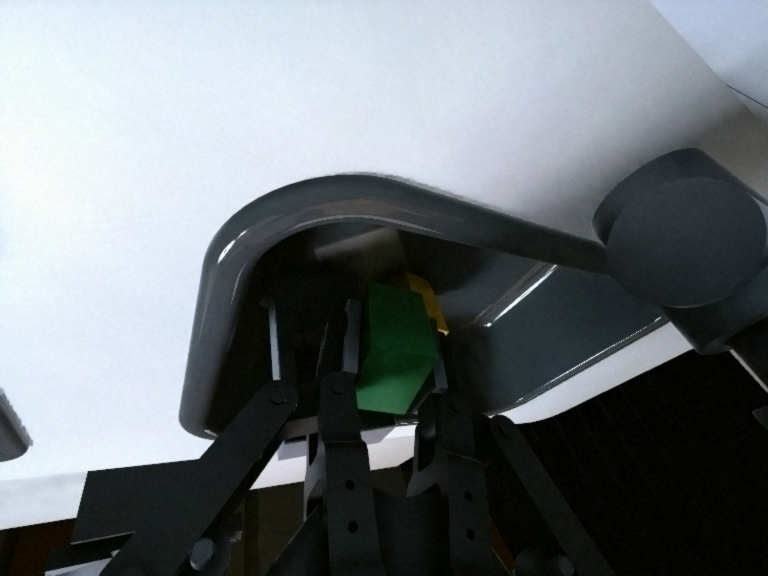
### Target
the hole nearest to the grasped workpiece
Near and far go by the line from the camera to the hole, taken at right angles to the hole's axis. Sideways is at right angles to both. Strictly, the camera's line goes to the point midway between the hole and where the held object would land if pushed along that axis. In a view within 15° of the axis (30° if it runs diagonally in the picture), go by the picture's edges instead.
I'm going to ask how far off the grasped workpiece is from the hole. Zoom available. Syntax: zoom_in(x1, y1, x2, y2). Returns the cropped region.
zoom_in(270, 250, 510, 490)
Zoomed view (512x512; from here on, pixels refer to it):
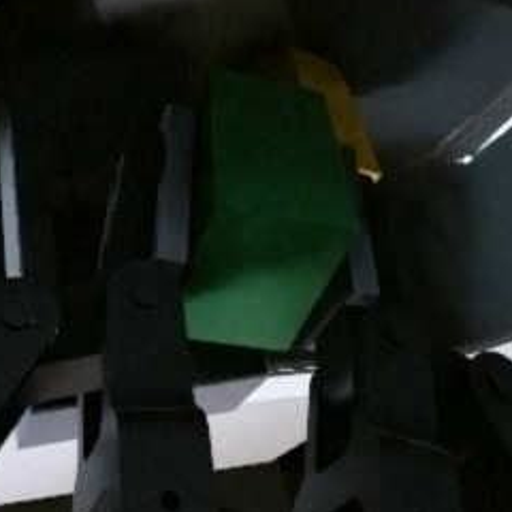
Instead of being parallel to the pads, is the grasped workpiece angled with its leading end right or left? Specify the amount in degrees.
0 deg
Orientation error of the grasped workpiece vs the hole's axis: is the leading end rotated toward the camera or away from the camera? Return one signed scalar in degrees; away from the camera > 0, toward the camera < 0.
-11
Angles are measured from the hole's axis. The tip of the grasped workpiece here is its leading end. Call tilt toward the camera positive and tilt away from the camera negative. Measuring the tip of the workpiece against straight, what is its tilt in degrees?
+11°
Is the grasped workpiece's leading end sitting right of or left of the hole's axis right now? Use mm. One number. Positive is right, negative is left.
18.9
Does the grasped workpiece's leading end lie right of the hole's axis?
Yes
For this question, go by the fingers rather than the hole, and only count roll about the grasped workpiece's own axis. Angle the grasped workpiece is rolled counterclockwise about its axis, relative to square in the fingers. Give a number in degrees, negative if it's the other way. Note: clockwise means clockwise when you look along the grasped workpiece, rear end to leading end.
1
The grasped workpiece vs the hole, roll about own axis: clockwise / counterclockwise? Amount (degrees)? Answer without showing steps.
Clockwise, 14 deg
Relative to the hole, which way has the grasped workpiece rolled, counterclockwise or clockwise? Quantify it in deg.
Clockwise, 14 deg
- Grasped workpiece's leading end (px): [219, 264]
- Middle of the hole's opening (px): [123, 256]
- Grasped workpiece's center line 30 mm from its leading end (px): [265, 166]
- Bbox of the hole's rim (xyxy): [48, 173, 205, 359]
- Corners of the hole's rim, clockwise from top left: [48, 178], [169, 173], [205, 340], [67, 359]
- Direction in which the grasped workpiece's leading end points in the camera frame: [-0.32, 0.77, 0.56]
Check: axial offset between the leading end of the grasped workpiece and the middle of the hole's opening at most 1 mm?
No
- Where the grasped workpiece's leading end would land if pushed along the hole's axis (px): [208, 280]
